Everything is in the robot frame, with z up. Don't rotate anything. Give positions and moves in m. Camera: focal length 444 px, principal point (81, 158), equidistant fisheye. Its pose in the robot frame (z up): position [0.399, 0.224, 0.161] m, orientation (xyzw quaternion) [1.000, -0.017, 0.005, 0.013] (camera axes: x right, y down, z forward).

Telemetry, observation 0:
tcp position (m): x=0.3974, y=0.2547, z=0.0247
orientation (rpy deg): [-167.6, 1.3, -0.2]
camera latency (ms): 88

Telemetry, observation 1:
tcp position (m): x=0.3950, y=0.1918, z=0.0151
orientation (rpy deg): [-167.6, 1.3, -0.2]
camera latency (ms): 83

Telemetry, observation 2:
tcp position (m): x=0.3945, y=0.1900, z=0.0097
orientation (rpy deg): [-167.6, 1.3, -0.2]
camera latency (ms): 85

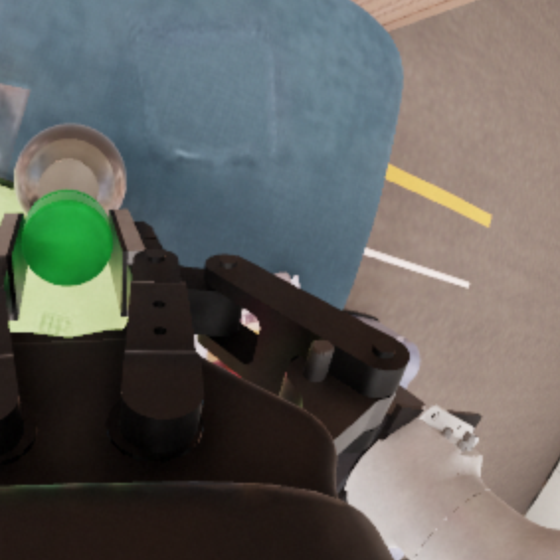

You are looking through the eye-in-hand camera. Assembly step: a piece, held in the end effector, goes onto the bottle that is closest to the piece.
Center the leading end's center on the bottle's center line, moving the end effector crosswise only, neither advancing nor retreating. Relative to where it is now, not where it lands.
x=0.0003, y=0.0115, z=0.0000
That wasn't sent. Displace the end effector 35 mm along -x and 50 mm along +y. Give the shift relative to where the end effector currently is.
x=-0.0350, y=0.0500, z=0.0000
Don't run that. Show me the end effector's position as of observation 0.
x=0.3974, y=0.2547, z=0.0247
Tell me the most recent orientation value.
[-167.6, 1.3, -0.2]
